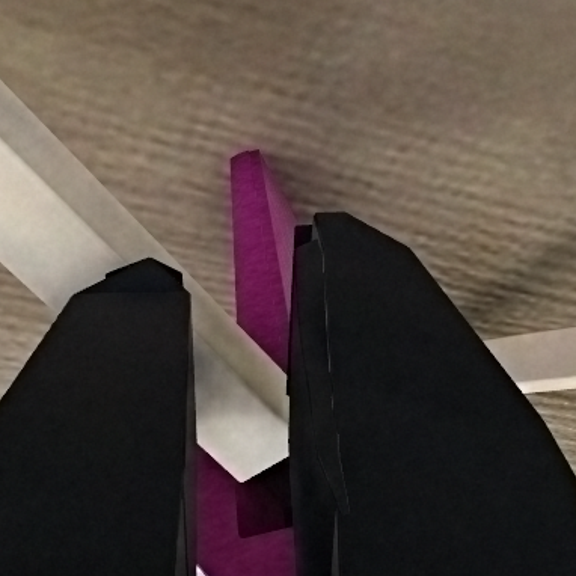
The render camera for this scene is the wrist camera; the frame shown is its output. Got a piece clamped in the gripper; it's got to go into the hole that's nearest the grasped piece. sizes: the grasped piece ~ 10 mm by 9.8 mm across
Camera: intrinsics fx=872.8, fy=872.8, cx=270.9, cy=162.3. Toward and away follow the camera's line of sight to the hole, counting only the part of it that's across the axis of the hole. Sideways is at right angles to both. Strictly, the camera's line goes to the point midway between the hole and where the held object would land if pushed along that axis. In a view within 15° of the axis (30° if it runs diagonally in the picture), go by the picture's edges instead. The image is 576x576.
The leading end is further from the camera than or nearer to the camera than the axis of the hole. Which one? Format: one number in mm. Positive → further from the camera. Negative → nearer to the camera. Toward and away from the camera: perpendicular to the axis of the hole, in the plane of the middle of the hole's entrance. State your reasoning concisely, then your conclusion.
Leading end at (272, 435), hole at (278, 481)
Gap along the axis ≈ 8.4 mm
Pushed straight in, it lands at (294, 463)
Its miss has a component of 2.8 px further from the camera
Scale that way ≈ 7.06 px/mm
Offset = 2.8 / 7.06 = 0.4 mm
Final answer: 0.4
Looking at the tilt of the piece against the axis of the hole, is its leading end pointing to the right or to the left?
Right
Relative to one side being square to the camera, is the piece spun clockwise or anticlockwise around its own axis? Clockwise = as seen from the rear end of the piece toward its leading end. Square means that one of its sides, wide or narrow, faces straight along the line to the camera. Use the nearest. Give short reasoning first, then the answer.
Across its leading end, its midline runs from (239, 454) to (304, 415)
Square to the camera, that would run from (244, 466) to (299, 404)
So it's rolled about 29° clockwise
Final answer: Clockwise
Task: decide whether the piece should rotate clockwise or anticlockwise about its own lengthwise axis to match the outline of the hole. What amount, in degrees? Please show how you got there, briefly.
Across its leading end, its midline runs from (239, 454) to (304, 415)
Matched to the hole, that would run from (239, 451) to (305, 418)
So it's rolled about 6° anticlockwise
Final answer: Clockwise, 6°
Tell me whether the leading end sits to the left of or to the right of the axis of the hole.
Right
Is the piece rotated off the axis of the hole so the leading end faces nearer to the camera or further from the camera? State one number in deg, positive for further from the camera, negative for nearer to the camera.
-22
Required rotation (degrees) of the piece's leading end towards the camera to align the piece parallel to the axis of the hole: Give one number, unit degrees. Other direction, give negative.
-22
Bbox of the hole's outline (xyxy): [232, 426, 330, 540]
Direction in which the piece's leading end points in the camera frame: [0.59, 0.70, 0.39]
